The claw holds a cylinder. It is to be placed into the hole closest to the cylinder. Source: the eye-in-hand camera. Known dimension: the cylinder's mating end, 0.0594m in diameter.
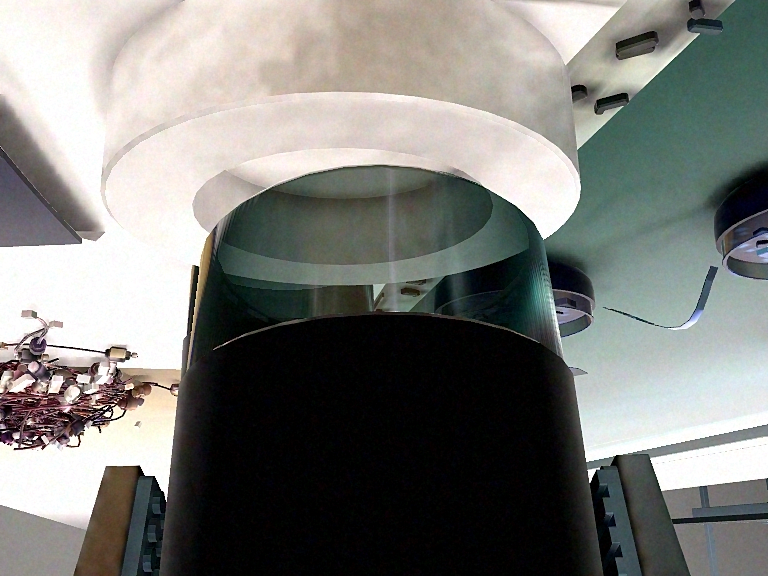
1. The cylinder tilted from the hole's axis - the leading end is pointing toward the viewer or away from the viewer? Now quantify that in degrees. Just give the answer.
12° away
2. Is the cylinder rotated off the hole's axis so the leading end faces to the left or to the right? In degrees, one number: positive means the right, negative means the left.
0
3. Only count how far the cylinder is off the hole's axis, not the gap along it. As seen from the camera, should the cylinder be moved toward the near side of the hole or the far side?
far
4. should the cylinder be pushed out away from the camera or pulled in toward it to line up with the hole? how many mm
pushed out away from the camera, 24.4 mm
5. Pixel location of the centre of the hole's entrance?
[343, 216]
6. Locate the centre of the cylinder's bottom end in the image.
[373, 259]
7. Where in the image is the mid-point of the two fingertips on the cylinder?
[378, 480]
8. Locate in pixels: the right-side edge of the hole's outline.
[491, 215]
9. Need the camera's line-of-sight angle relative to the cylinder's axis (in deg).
59
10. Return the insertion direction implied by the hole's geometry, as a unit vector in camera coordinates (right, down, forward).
[-0.02, -0.95, 0.30]
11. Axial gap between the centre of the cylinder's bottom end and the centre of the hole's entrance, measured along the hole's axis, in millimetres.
18.3 mm
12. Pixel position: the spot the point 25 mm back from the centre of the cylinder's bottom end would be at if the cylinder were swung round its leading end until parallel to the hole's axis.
[376, 401]
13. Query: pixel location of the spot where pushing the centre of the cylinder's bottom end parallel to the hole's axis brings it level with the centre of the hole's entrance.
[372, 164]
